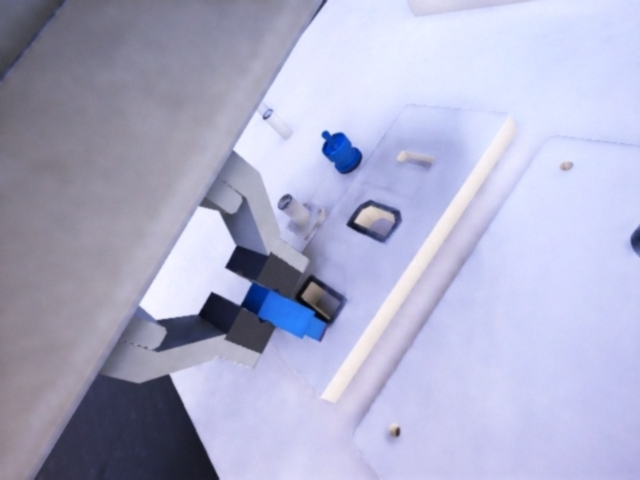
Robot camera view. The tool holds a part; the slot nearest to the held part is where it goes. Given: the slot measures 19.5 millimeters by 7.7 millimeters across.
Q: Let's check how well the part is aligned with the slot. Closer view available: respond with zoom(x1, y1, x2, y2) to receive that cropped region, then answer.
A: zoom(250, 220, 430, 400)
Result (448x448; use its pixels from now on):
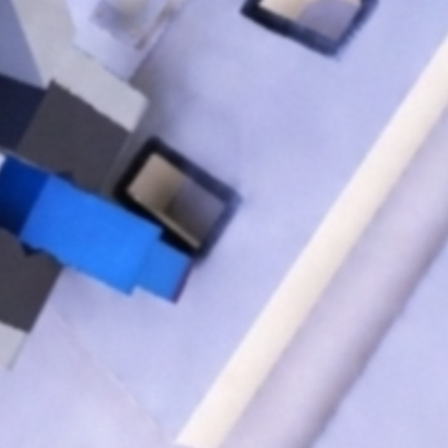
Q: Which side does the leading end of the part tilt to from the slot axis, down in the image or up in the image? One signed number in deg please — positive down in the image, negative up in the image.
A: -1.0
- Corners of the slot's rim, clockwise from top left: (151, 149), (227, 204), (196, 249), (123, 189)
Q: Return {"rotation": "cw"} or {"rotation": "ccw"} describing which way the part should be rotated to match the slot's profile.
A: {"rotation": "cw"}
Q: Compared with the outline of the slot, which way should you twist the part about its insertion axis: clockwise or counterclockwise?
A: Twist it clockwise.
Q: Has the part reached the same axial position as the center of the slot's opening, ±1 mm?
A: No
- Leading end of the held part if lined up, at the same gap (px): (157, 187)
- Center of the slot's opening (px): (172, 197)
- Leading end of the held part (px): (142, 261)
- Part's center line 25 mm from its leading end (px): (19, 199)
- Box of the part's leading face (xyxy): [92, 221, 196, 304]
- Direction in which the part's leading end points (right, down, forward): [0.59, 0.46, 0.67]
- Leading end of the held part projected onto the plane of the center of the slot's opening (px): (158, 269)
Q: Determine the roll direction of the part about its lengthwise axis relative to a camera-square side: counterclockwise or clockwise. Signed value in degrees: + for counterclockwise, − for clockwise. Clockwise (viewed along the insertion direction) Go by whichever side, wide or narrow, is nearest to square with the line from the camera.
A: +0.6
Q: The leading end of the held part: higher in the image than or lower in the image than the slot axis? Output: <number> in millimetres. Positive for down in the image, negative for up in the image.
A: +10.2
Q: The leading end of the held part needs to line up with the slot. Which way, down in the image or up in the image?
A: Up
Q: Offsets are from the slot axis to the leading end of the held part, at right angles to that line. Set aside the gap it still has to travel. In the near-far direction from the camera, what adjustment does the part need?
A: Move it farther from the camera.
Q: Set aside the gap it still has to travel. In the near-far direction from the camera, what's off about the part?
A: It's too near the camera.
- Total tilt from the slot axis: 1.0°
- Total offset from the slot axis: 11.3 mm
